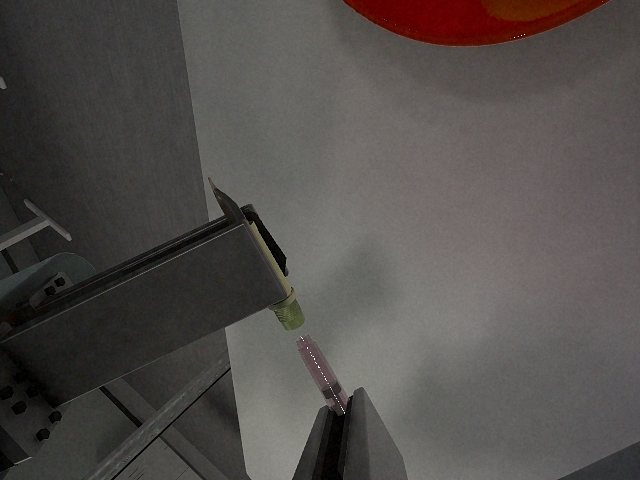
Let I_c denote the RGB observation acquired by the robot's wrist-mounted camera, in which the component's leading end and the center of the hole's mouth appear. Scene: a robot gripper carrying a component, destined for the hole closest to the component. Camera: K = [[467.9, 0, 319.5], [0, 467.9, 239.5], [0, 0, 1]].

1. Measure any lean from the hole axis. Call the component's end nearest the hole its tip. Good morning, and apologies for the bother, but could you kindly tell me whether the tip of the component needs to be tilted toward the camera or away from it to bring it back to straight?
Toward
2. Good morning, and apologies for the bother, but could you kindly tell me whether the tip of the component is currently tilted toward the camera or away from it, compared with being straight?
Away
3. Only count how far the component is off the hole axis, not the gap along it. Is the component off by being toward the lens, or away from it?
Toward the lens, 5 mm.
